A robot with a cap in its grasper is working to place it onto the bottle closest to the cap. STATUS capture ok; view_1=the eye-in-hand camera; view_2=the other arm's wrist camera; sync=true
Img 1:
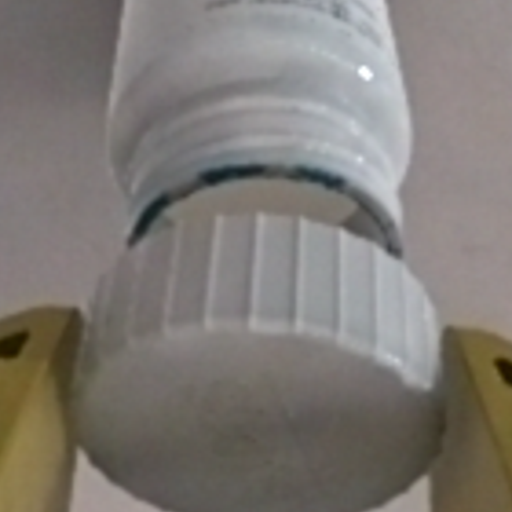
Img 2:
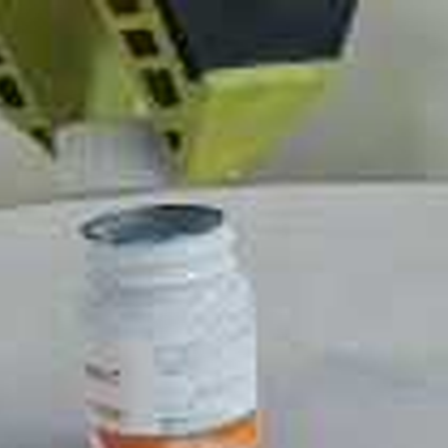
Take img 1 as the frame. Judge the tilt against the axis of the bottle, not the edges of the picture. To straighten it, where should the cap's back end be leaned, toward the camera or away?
It should be leaned away from the camera.

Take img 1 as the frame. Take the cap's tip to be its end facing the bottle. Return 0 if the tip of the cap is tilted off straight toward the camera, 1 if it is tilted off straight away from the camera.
1

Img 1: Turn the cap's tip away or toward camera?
toward

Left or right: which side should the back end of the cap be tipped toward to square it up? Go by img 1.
Right

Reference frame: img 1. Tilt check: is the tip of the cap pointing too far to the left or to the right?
right

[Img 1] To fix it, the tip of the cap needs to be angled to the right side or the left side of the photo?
It needs to be angled to the left side.
